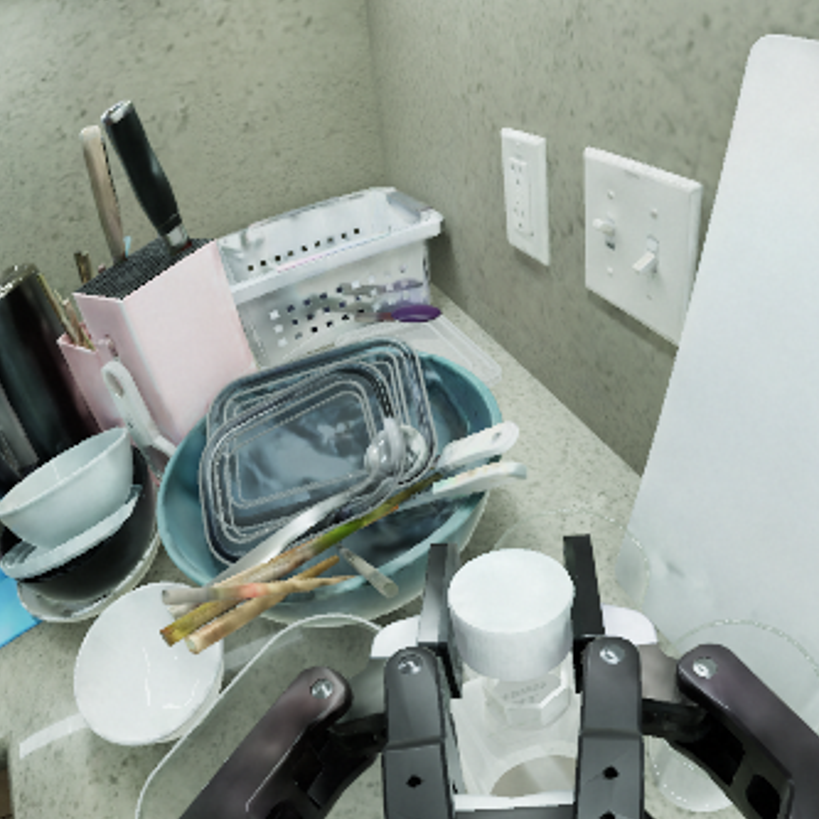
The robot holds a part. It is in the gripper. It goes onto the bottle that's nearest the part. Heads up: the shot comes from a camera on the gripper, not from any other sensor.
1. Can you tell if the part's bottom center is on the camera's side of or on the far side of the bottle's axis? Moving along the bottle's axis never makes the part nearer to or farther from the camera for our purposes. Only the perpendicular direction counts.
Far side
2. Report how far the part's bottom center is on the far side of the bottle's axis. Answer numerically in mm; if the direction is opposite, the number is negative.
1.7
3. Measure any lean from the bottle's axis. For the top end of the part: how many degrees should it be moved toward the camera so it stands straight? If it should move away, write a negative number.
+11.8°
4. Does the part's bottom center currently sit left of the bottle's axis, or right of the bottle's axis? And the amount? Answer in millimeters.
Left, 1.1 mm
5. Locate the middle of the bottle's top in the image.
[524, 670]
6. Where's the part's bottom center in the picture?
[514, 635]
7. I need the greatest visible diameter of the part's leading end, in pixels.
119 px
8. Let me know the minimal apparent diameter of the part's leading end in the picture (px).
87 px
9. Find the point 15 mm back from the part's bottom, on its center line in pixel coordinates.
[510, 593]
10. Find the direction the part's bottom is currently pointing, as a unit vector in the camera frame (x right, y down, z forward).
[0.03, 0.87, 0.50]
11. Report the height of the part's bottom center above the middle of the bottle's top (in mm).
17.2 mm
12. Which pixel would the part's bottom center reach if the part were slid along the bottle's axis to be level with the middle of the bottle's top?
[519, 665]
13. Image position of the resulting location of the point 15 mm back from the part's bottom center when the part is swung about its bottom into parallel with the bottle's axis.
[509, 603]
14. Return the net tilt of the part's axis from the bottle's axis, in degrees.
12.0°
